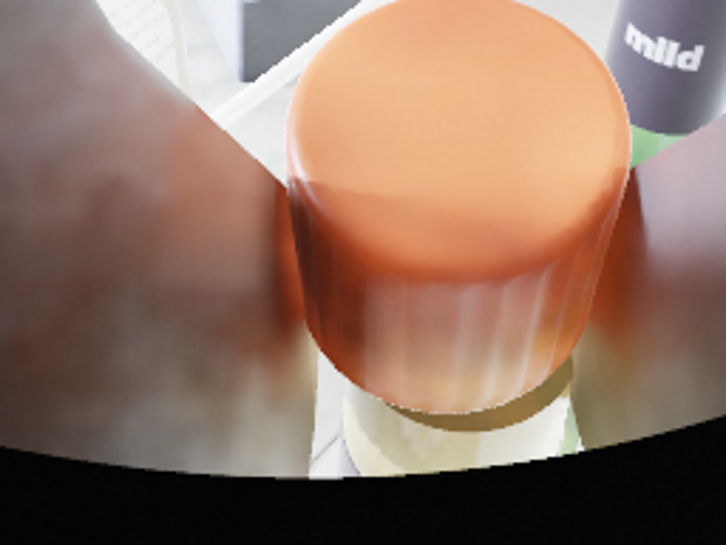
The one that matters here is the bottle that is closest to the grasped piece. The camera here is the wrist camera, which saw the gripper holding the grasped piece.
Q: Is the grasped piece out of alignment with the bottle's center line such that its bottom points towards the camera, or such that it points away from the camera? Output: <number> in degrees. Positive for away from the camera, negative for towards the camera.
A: 10

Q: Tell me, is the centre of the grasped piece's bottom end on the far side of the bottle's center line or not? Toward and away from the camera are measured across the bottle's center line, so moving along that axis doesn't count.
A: No

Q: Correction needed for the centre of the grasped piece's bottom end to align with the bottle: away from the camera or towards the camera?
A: Away
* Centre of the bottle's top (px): (466, 327)
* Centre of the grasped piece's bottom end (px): (448, 272)
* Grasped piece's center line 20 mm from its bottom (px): (461, 132)
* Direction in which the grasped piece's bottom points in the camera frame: [-0.11, 0.59, 0.80]
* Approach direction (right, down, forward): [-0.13, 0.72, 0.68]
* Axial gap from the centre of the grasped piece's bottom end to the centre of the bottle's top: 11 mm
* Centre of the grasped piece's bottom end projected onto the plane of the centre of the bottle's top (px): (439, 350)
